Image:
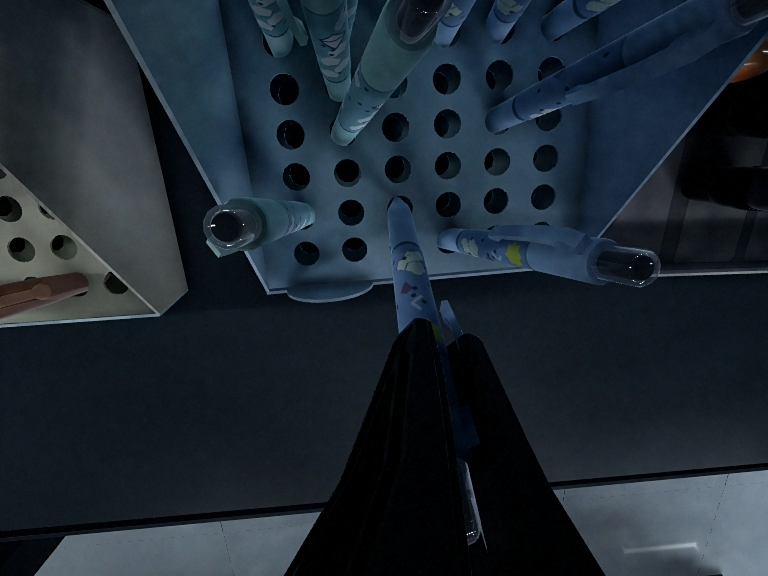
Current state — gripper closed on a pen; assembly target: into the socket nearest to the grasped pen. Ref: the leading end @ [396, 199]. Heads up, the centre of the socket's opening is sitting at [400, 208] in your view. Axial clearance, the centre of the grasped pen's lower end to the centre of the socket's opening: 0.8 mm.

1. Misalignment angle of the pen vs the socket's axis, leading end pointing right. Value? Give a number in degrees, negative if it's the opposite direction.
1
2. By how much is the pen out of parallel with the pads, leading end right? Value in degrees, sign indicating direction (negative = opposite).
0
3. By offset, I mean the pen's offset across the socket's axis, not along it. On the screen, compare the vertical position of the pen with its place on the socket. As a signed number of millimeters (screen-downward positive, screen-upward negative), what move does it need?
+5 mm
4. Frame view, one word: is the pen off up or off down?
up
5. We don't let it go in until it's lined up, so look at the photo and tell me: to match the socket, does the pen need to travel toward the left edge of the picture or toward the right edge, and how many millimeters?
Toward the right edge, 2 mm
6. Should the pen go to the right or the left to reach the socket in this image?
The right
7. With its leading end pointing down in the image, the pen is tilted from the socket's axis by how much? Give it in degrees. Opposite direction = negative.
-15
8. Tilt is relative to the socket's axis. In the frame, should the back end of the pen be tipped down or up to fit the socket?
up
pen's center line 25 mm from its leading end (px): [401, 223]
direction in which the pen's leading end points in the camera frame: [-0.04, -0.56, 0.83]
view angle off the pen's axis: 22 degrees
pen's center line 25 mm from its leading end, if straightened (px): [402, 207]
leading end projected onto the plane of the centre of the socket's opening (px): [396, 198]
